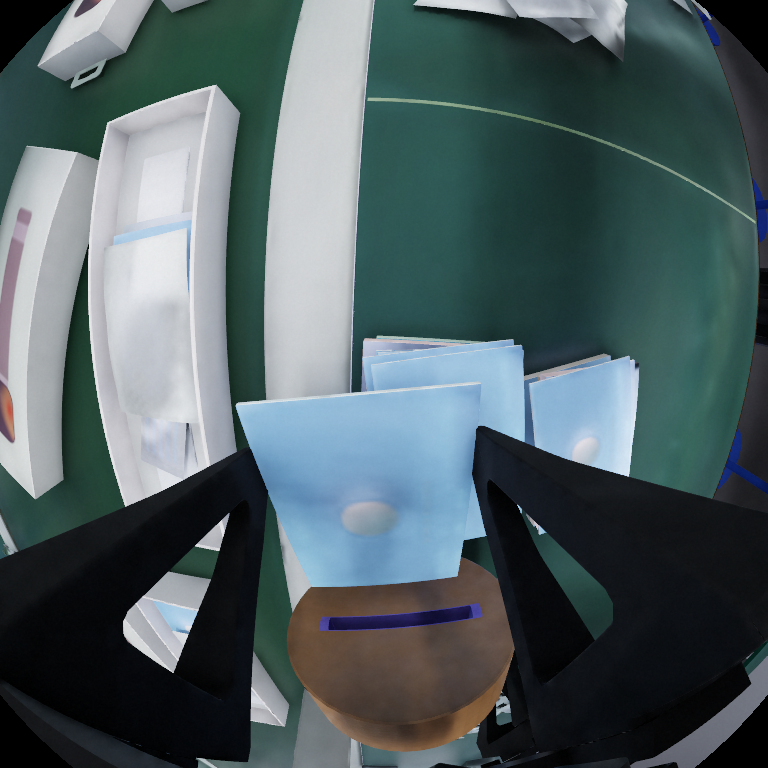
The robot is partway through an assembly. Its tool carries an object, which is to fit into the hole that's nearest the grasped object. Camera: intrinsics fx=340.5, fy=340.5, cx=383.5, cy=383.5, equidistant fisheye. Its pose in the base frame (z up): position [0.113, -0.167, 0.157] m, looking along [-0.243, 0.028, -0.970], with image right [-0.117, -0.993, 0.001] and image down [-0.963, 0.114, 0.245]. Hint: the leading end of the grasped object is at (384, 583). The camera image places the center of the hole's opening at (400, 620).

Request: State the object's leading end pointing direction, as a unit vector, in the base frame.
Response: [-0.97, 0.04, -0.25]

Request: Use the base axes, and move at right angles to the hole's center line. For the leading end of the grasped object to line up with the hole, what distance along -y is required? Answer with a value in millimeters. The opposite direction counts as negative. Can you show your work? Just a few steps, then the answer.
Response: Move right ≈ 3.8 mm, along [0.00, -0.99, -0.11]
Move to the far side ≈ -0.2 mm, along [0.00, 0.11, -0.99]
y: 3.8 × -0.99 + -0.2 × 0.11 = -3.8 mm
Final answer: 3.8

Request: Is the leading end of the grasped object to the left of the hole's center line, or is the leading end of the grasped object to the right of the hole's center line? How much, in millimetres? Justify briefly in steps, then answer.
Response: Leading end at (384, 583), hole at (400, 620)
Gap along the axis ≈ 27.2 mm
Pushed straight in, it lands at (391, 621)
Its miss has a component of 8.6 px left
Scale that way ≈ 2.29 px/mm
Offset = 8.6 / 2.29 = 3.8 mm
Final answer: left, 3.8 mm

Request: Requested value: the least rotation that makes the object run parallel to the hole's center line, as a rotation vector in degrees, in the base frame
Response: [0, 15, 2]

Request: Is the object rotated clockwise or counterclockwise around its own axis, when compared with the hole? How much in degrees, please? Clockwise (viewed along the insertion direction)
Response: counterclockwise, 1°

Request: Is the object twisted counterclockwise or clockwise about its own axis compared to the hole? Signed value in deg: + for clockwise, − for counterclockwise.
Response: -1

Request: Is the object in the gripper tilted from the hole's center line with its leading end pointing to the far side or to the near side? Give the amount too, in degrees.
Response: far side, 15°

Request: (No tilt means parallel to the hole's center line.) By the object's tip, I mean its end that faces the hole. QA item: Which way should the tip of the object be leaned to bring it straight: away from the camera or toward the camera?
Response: The tip should be leaned 15° toward the camera.

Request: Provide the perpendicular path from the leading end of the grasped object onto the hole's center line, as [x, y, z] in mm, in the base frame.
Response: [0.0, -3.8, -0.2]

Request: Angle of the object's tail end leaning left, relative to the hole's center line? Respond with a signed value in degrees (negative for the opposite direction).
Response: -1
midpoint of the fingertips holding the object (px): (364, 458)
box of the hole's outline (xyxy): [327, 605, 473, 629]
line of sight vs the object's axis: 28°
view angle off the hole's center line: 36°
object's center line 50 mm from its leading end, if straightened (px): (365, 476)
